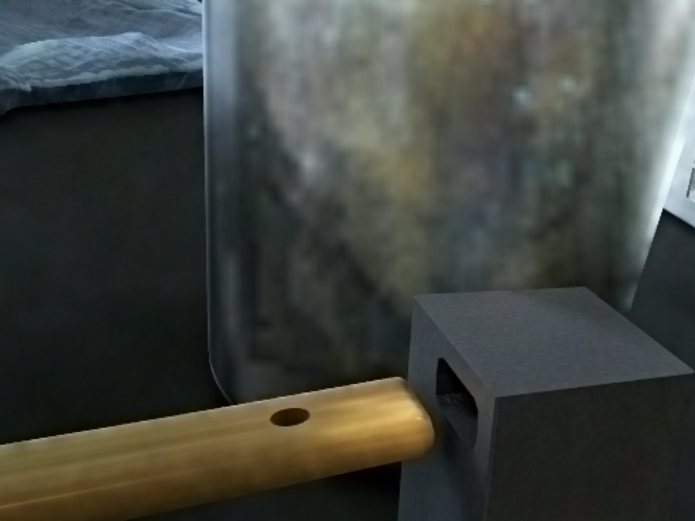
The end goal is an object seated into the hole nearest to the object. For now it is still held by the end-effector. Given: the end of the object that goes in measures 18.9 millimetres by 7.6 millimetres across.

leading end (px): x=420, y=412
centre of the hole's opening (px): x=455, y=402
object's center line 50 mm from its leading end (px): x=52, y=480
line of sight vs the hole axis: 72 deg
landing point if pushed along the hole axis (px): x=443, y=409
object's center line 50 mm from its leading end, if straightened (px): x=50, y=459
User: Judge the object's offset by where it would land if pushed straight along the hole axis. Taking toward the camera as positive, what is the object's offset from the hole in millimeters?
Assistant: -6.7 mm
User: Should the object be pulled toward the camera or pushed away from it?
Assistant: pulled
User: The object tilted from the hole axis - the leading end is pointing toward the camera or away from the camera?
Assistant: toward
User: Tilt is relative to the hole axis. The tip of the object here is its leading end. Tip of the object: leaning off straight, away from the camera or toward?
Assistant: Toward
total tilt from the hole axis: 4 deg
